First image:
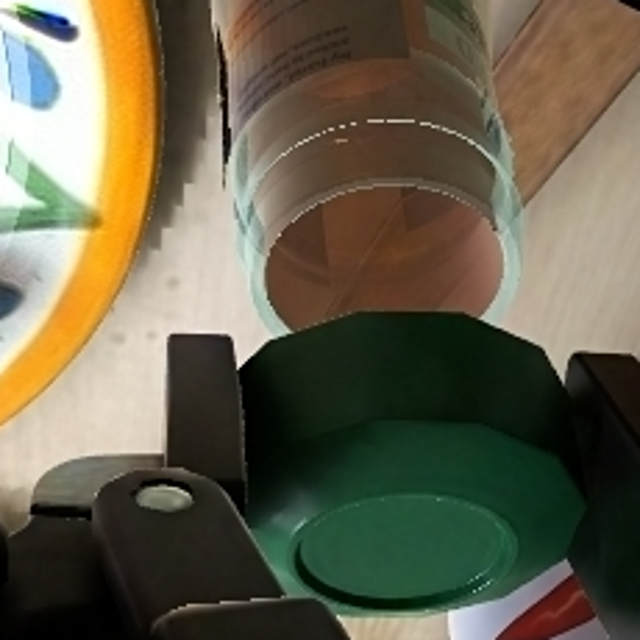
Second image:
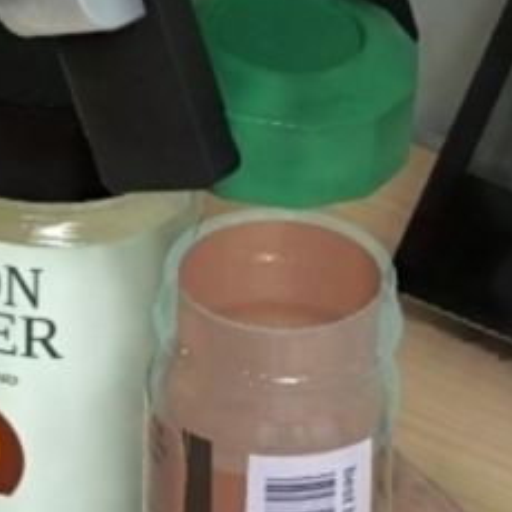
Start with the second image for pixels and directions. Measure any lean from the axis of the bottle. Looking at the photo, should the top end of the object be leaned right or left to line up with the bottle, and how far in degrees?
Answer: Left, 5°
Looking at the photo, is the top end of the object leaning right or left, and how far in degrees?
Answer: Right, 5°
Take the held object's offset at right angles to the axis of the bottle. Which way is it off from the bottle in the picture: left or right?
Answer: Left
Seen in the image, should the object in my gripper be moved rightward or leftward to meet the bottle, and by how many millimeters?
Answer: Rightward, 2.1 mm
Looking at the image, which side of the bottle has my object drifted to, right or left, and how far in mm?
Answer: Left, 2.1 mm
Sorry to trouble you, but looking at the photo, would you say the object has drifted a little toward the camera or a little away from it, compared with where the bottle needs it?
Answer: toward
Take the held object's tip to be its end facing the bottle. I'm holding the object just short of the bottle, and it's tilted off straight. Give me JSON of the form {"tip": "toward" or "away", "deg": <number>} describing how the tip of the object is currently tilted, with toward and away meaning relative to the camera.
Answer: {"tip": "away", "deg": 2}
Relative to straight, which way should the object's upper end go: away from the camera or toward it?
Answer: Its upper end should go away from the camera.
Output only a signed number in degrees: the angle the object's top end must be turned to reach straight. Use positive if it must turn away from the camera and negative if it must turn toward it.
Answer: 2
